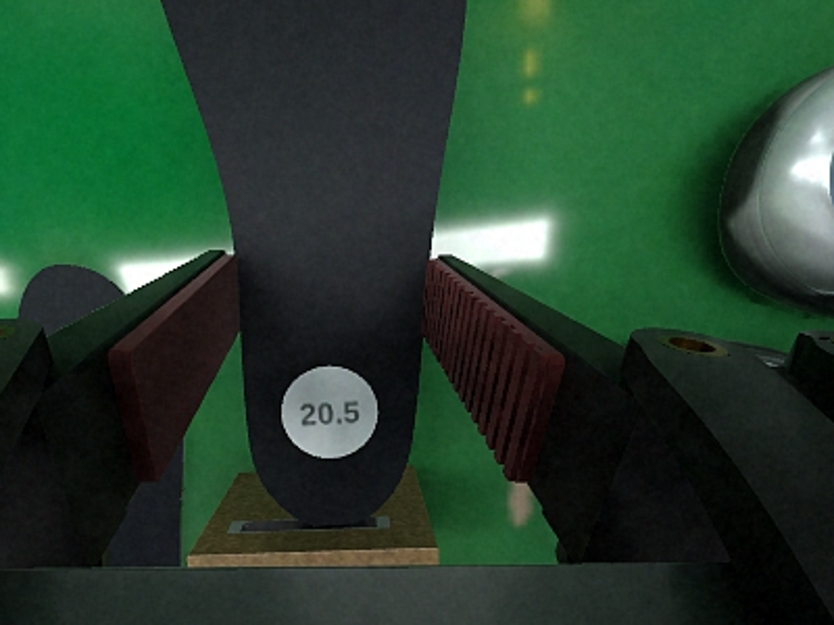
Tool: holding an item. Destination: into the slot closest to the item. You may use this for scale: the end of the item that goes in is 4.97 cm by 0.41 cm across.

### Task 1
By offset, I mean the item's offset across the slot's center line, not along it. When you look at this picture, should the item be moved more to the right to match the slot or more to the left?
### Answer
left
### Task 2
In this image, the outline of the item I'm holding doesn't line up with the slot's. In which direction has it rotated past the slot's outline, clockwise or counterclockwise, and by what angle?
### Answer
Counterclockwise, 4°.
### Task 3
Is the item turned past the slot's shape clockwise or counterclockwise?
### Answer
counterclockwise
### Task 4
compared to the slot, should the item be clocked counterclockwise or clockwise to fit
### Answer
clockwise
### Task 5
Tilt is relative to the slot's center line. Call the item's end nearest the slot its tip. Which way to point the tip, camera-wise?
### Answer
Toward the camera.
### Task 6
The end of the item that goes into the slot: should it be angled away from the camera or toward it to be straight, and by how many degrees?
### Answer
Toward the camera, 2°
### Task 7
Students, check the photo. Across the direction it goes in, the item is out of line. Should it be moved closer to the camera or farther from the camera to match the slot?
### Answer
Farther
